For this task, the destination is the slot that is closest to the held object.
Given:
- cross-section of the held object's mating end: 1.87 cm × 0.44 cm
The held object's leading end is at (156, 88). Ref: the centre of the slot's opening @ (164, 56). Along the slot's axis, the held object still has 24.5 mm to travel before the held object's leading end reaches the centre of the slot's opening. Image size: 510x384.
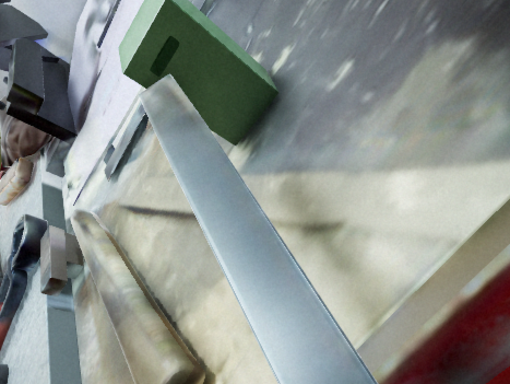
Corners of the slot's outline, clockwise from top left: (170, 34), (181, 43), (159, 77), (148, 70)
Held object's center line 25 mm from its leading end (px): (170, 112)
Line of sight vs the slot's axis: 23°
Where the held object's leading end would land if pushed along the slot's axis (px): (150, 63)
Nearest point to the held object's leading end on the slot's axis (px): (171, 81)
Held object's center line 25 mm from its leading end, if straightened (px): (164, 117)
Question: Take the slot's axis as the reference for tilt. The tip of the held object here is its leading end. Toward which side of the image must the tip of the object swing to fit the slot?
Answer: Right
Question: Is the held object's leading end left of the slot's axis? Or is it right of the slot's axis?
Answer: Left
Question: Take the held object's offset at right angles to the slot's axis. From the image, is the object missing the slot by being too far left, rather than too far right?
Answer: Yes
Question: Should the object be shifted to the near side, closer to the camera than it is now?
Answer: Yes
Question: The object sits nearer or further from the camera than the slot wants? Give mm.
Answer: Further, 2 mm.
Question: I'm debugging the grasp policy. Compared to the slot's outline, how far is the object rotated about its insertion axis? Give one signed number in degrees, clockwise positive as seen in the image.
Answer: 25°
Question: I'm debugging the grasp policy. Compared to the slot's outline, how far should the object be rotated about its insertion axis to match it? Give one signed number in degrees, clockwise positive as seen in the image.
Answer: -25°
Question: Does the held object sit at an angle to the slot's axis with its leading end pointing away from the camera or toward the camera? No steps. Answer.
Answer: Away
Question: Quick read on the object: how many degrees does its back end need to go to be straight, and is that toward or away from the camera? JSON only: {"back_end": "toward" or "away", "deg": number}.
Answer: {"back_end": "away", "deg": 3}
